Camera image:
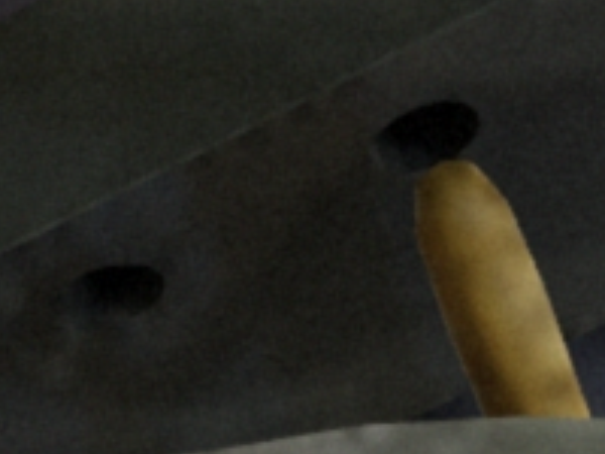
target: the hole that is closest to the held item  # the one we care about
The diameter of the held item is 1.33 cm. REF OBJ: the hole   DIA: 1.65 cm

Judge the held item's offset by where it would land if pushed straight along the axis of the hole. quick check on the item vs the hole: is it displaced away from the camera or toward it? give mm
toward the camera, 2.7 mm

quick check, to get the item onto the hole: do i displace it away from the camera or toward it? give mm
away from the camera, 2.7 mm
